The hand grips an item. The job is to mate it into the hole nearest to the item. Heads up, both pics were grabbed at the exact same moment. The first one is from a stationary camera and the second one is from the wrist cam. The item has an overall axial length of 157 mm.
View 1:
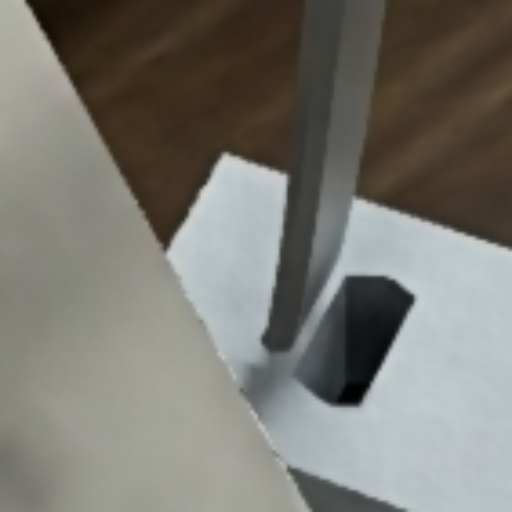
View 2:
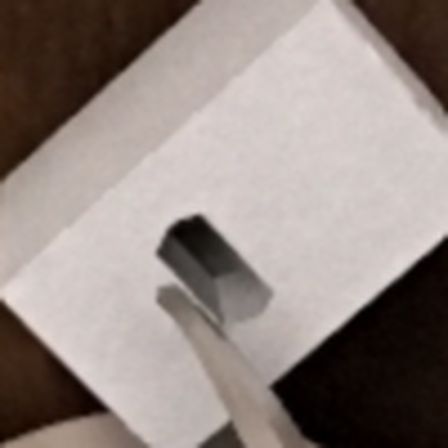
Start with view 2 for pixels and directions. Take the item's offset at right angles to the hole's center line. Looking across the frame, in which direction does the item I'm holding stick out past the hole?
To the left.

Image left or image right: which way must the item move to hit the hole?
Image right

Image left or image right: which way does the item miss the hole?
Image left

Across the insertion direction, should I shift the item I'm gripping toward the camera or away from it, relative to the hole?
I should shift it toward the camera.

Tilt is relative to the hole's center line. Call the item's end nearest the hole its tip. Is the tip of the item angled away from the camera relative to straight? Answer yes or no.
yes

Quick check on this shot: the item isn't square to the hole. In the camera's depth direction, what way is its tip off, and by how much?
Away from the camera, 1.6°

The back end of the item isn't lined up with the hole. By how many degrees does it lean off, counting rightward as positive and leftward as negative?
+5.8°
